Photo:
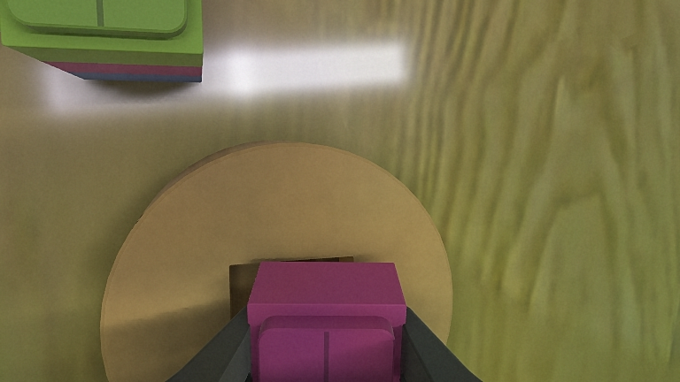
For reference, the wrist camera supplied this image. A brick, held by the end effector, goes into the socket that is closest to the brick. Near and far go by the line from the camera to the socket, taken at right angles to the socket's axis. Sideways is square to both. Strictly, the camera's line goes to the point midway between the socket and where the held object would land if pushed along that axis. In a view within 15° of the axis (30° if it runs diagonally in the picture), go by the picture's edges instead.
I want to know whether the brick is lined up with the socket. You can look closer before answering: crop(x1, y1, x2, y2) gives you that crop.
crop(160, 62, 480, 382)
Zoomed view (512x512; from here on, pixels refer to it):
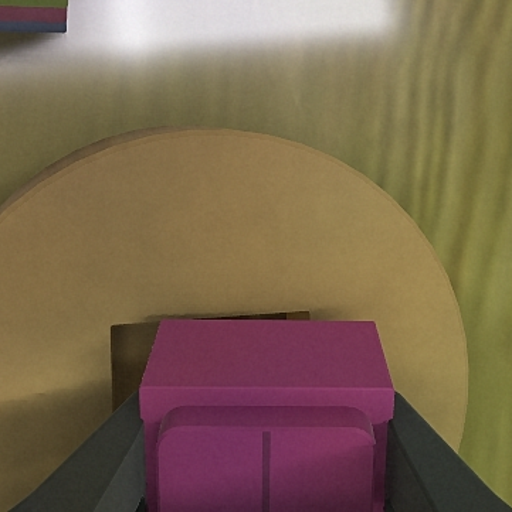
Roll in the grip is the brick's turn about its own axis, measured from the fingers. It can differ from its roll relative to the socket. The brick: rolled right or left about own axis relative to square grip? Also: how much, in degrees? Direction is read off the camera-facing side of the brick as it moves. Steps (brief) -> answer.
Across its leading end, its midline runs from (163, 413) to (370, 414)
Square in the fingers, that would run from (163, 414) to (370, 414)
So it's rolled about 0°
So: 0°
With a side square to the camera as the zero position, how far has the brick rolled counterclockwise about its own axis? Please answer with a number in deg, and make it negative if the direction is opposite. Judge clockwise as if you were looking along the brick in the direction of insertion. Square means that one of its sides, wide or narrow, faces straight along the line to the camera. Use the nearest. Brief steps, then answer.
Across its leading end, its midline runs from (163, 413) to (370, 414)
Square to the camera, that would run from (163, 413) to (370, 415)
So it's rolled about 0°
So: 0
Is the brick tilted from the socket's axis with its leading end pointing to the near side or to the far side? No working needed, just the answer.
near side
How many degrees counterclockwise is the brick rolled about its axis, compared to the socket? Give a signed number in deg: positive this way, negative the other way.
1
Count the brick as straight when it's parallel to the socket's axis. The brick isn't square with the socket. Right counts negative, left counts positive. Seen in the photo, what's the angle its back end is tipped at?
18°
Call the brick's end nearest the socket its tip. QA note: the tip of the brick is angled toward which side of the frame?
Right
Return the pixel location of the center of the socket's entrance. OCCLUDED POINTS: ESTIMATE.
(214, 414)
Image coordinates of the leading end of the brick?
(267, 414)
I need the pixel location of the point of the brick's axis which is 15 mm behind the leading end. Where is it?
(266, 475)
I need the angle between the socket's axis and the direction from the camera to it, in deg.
24
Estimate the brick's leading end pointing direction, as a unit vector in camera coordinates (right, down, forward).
[-0.02, -0.30, 0.95]
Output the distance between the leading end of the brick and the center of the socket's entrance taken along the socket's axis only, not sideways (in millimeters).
9.6
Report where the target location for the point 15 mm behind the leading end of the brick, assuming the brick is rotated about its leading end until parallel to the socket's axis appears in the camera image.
(294, 456)
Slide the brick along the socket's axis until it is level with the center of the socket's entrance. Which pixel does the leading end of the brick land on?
(252, 392)
